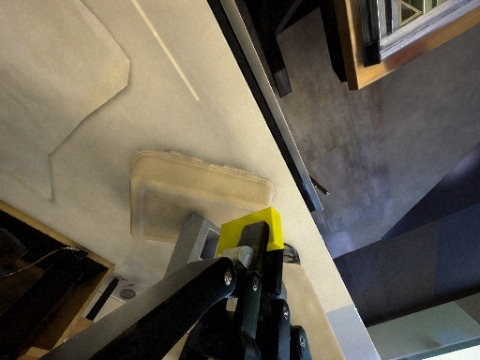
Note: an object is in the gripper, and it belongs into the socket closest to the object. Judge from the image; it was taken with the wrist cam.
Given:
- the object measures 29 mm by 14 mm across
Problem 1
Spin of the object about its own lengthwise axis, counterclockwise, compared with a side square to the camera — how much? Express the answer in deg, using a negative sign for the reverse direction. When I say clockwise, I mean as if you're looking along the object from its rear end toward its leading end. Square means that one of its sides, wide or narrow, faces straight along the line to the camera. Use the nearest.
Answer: -28.6
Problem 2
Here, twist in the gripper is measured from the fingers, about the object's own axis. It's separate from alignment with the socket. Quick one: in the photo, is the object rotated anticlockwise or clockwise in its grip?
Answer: It's rotated anticlockwise in its grip.
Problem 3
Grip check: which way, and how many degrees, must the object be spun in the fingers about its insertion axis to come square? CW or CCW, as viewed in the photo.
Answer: CW 17.4°
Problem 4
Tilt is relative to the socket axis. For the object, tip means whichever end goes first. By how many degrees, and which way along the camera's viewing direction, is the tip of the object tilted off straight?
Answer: 3.2° toward the camera
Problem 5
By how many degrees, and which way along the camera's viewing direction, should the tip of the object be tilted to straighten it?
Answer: 3.2° away from the camera
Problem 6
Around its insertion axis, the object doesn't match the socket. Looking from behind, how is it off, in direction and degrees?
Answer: Counter-clockwise by 7.3°
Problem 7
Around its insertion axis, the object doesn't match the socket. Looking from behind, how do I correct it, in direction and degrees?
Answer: Clockwise by 7.3°
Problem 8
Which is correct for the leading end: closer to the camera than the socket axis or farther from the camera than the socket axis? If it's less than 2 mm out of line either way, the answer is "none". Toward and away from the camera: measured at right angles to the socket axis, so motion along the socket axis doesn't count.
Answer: closer
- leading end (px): [223, 241]
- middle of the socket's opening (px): [210, 245]
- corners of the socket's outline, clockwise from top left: [209, 228], [220, 235], [212, 263], [199, 257]
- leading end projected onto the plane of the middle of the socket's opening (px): [207, 246]
